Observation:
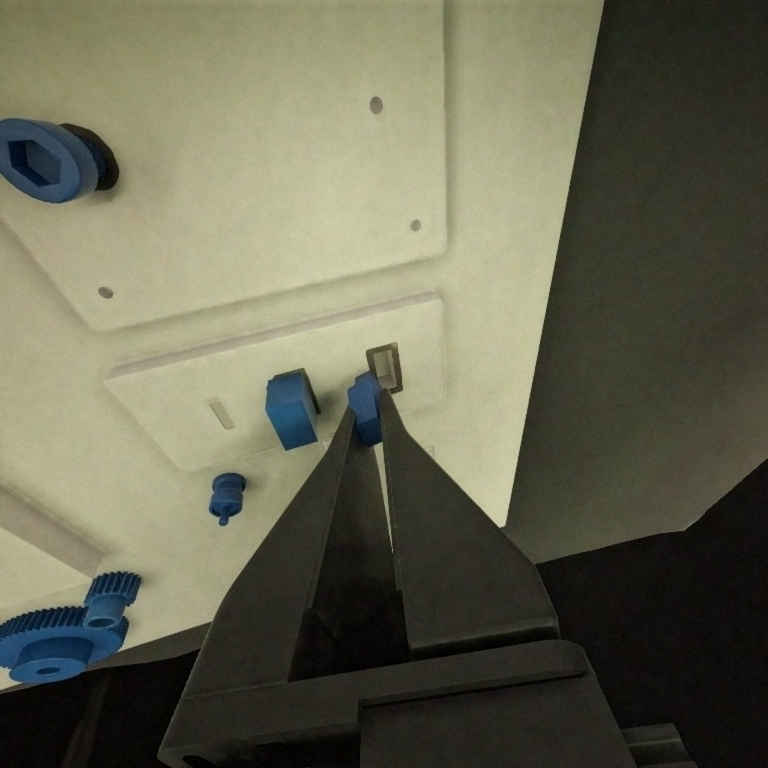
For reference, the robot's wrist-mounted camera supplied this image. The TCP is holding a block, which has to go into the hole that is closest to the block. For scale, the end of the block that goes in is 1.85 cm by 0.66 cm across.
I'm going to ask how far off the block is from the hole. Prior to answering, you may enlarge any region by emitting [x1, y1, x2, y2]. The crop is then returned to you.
[330, 320, 480, 470]
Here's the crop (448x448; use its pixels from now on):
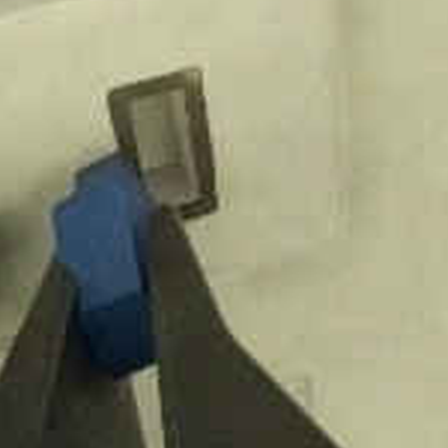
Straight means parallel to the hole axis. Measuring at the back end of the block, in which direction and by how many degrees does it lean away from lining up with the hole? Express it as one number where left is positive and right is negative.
+11°
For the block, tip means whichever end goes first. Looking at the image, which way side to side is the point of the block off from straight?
Right
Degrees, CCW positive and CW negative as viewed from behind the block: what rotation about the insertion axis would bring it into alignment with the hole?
-20°
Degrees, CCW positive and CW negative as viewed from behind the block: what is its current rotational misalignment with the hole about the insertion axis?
20°
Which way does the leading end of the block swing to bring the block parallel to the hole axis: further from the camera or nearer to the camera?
Nearer
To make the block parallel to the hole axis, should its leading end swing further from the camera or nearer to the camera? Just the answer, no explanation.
Nearer
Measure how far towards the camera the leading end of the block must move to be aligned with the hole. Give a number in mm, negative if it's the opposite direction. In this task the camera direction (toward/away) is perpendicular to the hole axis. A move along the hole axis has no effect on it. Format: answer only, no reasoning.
+3
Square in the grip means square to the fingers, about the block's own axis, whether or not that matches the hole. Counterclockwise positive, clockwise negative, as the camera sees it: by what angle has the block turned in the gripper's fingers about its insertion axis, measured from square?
11°
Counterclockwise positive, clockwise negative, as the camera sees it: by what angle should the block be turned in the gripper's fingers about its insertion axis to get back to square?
-11°
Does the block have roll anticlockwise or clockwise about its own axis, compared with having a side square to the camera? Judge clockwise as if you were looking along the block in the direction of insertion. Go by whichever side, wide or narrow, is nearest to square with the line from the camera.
Anticlockwise
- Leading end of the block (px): (134, 214)
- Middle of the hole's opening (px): (166, 155)
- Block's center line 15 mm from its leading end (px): (130, 279)
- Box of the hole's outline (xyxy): [127, 86, 201, 217]
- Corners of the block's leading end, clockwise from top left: (75, 171), (120, 148), (190, 256), (147, 276)
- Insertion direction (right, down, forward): [-0.24, -0.59, 0.77]
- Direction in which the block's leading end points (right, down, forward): [0.01, -0.49, 0.87]
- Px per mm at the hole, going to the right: 7.5
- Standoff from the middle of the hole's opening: 5 mm
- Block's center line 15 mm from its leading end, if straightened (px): (161, 290)
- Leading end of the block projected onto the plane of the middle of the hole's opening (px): (126, 190)
